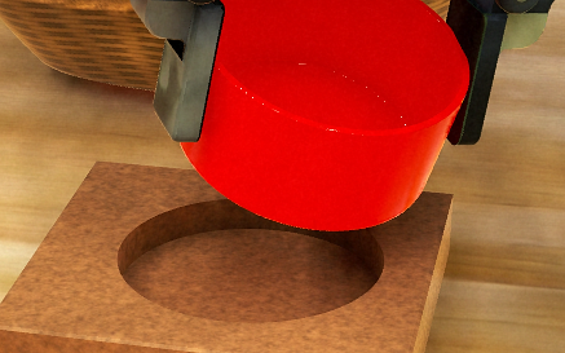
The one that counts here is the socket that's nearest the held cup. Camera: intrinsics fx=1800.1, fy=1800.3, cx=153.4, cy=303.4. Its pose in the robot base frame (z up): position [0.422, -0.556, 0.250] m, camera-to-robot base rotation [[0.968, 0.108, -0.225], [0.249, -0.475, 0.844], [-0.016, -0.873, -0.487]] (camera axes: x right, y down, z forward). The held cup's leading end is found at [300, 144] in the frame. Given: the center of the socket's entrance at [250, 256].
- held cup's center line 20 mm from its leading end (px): [319, 87]
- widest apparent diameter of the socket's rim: 267 px
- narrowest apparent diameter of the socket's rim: 124 px
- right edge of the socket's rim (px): [384, 258]
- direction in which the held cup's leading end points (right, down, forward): [-0.19, 0.69, 0.70]
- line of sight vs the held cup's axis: 52 deg
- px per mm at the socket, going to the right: 3.6
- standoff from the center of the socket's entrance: 29.7 mm
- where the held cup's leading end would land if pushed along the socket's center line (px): [298, 242]
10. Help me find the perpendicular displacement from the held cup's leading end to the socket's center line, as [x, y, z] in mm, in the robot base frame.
[-11.3, -11.4, 0.0]
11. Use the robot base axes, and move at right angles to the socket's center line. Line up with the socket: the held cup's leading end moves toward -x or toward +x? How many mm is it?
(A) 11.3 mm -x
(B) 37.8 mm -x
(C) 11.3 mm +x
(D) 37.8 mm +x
A
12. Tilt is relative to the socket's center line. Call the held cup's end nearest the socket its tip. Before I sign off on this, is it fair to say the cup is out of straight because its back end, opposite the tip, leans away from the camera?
No
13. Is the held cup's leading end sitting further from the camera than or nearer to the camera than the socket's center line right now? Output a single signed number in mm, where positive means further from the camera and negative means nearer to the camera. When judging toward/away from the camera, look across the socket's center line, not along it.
9.1
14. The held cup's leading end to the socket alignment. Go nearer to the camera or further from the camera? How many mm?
9.1 mm nearer
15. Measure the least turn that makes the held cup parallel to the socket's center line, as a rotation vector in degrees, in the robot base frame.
[-12, -16, 0]
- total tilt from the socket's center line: 20 deg
